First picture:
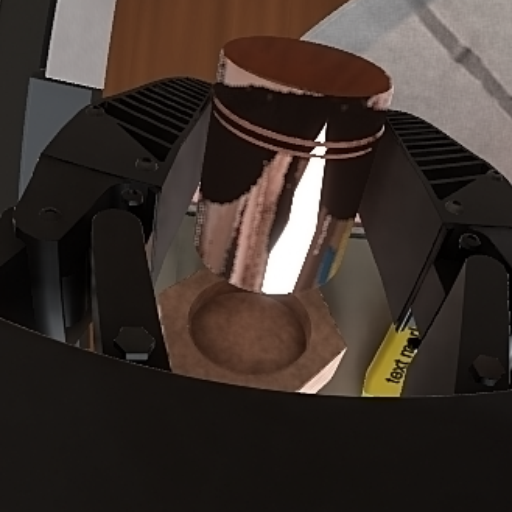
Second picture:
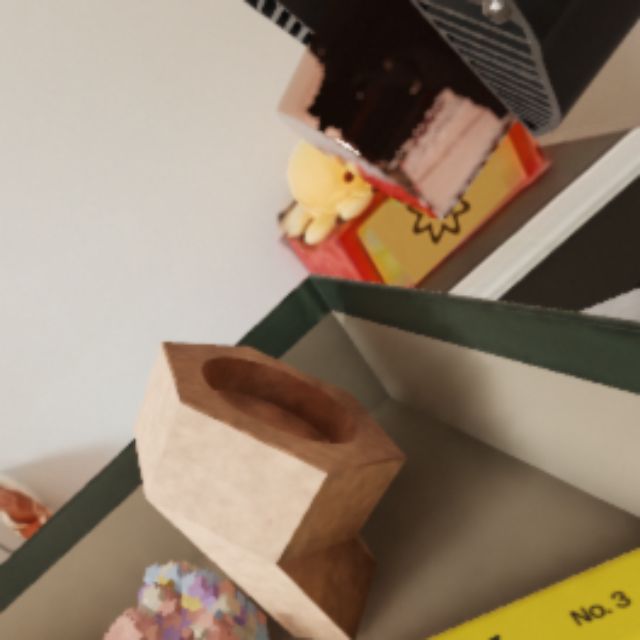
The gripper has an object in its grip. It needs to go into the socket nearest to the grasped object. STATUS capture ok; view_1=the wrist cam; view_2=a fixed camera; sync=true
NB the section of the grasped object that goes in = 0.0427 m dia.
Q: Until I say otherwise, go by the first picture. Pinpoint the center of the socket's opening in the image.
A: (250, 322)
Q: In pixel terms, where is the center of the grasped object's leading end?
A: (267, 245)
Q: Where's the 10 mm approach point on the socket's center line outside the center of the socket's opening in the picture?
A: (252, 308)
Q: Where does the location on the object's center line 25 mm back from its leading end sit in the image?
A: (283, 174)
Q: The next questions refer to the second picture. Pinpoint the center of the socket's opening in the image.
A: (281, 396)
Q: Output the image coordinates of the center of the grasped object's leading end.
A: (359, 169)
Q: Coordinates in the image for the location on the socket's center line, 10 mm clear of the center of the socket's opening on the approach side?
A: (297, 362)
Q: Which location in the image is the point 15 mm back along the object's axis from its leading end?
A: (406, 90)
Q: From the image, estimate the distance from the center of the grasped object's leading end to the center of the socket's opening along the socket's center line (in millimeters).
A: 53.2
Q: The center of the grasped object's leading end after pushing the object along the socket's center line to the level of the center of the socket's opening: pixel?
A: (259, 393)
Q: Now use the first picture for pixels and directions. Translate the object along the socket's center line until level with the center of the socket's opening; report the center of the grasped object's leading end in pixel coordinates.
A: (248, 338)
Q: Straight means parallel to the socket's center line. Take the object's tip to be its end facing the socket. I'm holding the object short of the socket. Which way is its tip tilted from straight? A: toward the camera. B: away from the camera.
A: A
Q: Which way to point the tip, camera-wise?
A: Away from the camera.
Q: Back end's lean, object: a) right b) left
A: a
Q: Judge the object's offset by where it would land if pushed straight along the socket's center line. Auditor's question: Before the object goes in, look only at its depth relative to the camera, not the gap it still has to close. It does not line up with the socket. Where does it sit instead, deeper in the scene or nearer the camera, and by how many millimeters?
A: Nearer the camera, 7.1 mm
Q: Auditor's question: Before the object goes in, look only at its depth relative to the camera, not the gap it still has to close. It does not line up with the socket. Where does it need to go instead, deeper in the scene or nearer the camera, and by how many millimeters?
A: Deeper in the scene, 7.1 mm
